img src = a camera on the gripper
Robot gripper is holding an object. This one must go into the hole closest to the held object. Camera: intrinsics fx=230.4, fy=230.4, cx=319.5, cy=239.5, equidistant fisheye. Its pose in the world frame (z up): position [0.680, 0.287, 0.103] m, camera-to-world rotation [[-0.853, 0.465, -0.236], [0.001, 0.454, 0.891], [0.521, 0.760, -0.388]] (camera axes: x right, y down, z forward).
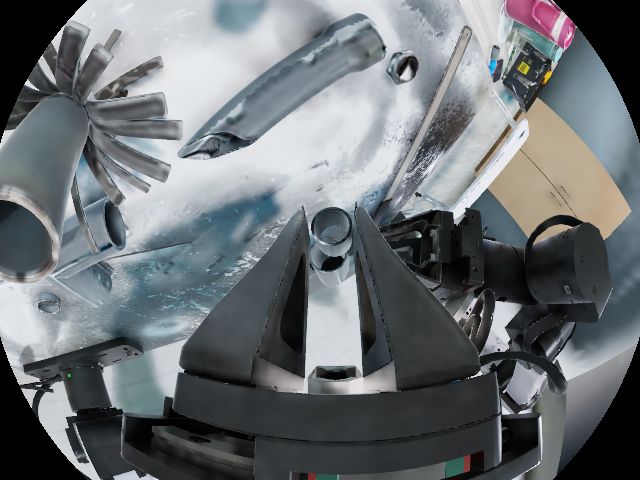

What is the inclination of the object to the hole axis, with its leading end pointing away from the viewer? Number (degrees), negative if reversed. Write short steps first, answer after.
If it were straight, the object would be seen about 23° from end-on
It's seen about 16° from end-on
Its rear end leans 23 - 16 = 7° toward the viewer, so its leading end points away from the viewer
=> +7

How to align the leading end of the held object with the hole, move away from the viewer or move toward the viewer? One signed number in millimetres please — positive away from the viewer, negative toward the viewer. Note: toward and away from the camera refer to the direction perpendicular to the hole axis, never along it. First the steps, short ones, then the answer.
Leading end at (334, 240), hole at (327, 254)
Gap along the axis ≈ 37.6 mm
Pushed straight in, it lands at (338, 260)
Its miss has a component of 8.9 px toward the viewer
Scale that way ≈ 1.33 px/mm
Offset = 8.9 / 1.33 = 6.7 mm
=> +6.7

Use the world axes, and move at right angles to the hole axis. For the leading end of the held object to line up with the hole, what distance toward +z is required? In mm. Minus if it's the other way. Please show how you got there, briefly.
Move to the right ≈ -6.4 mm, along [-0.93, -0.14, 0.33]
Move away from the viewer ≈ 6.7 mm, along [-0.33, -0.04, -0.94]
z: -6.4 × 0.33 + 6.7 × -0.94 = -8.4 mm
=> -8.4

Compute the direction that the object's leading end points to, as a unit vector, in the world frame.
[-0.21, 0.97, -0.09]

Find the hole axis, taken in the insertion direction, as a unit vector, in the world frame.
[-0.15, 0.99, 0.01]

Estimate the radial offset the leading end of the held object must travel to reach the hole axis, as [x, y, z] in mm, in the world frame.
[3.7, 0.6, -8.4]

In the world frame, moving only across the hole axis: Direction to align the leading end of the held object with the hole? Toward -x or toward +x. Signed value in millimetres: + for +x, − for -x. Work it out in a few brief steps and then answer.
Move to the right ≈ -6.4 mm, along [-0.93, -0.14, 0.33]
Move away from the viewer ≈ 6.7 mm, along [-0.33, -0.04, -0.94]
x: -6.4 × -0.93 + 6.7 × -0.33 = 3.7 mm
=> +3.7
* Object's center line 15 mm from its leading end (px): (332, 231)
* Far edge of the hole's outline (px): (324, 239)
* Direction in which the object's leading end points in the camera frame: [0.13, 0.27, 0.95]
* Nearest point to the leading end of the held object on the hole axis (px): (321, 232)
